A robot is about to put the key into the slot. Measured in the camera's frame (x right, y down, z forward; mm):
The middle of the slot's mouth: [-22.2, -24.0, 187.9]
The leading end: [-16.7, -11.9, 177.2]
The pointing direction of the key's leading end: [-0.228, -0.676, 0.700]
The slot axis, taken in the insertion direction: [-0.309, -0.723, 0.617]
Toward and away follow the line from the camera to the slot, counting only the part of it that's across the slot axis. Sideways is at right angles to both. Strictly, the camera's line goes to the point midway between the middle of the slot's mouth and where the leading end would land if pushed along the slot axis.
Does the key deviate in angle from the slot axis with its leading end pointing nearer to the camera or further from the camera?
Further
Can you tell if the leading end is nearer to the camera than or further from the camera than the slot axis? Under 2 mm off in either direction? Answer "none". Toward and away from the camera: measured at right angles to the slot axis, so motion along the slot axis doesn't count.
none
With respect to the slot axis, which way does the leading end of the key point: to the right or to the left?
Right
